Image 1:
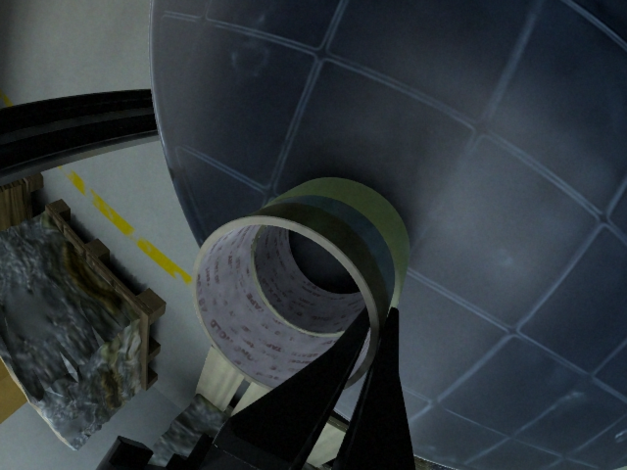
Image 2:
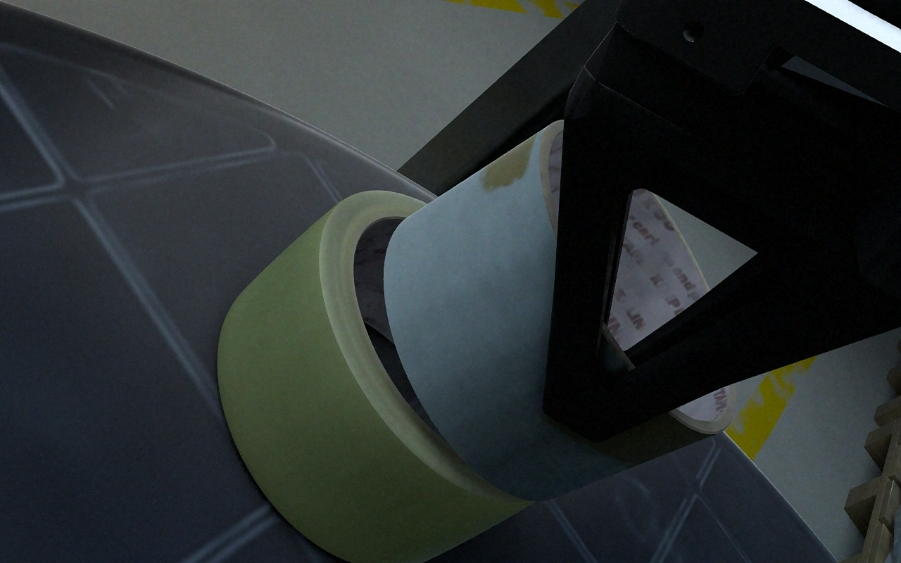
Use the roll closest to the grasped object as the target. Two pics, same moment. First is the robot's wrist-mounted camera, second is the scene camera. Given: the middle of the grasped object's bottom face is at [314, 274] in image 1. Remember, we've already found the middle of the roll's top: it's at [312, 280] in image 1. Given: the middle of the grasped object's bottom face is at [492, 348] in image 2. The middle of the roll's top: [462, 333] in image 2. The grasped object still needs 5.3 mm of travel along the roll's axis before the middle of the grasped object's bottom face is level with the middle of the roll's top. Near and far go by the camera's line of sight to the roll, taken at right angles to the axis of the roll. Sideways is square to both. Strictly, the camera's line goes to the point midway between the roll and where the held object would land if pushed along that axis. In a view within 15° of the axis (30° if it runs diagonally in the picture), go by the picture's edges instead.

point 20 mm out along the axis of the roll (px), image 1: [298, 299]
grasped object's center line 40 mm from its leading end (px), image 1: [282, 310]
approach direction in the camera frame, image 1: [0.37, -0.37, 0.85]
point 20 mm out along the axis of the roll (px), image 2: [514, 296]
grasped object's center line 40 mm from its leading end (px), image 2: [616, 284]
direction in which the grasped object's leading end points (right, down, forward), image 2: [-0.75, 0.44, 0.50]
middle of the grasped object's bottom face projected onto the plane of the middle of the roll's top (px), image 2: [479, 358]
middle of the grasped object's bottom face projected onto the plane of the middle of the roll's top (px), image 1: [318, 270]
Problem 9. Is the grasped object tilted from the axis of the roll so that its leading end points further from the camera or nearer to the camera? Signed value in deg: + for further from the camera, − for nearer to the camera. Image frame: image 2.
-1.4
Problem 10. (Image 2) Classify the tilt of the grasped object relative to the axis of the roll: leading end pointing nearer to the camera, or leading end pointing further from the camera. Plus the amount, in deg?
nearer, 1.4 degrees
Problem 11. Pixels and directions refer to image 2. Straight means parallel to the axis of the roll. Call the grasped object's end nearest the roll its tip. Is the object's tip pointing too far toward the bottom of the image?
No
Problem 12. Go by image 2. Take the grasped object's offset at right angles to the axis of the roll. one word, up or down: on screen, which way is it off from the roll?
down
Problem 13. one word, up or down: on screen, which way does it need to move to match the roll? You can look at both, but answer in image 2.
up
